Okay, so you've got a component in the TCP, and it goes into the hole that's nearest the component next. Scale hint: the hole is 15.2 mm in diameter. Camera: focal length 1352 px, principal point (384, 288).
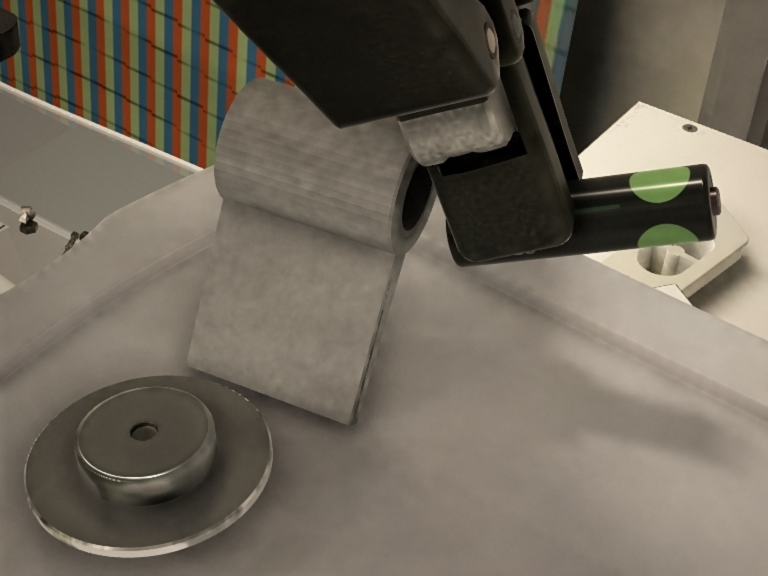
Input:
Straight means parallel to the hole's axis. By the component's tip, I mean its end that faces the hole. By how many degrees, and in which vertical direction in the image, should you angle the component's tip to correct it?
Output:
23° up
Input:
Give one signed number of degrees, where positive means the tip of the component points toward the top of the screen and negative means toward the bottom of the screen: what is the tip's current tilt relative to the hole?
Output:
-23
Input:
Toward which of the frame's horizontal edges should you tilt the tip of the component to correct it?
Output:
Toward the top edge
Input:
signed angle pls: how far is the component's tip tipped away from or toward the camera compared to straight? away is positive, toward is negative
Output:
+2°
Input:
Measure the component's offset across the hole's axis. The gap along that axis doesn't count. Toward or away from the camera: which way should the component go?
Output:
Toward the camera
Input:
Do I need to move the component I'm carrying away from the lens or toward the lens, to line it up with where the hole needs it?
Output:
I need to move it toward the lens.
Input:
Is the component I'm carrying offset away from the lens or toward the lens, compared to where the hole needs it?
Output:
It's offset away from the lens.
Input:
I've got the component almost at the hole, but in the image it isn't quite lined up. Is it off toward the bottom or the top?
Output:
bottom
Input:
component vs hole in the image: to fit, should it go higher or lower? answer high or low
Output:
high
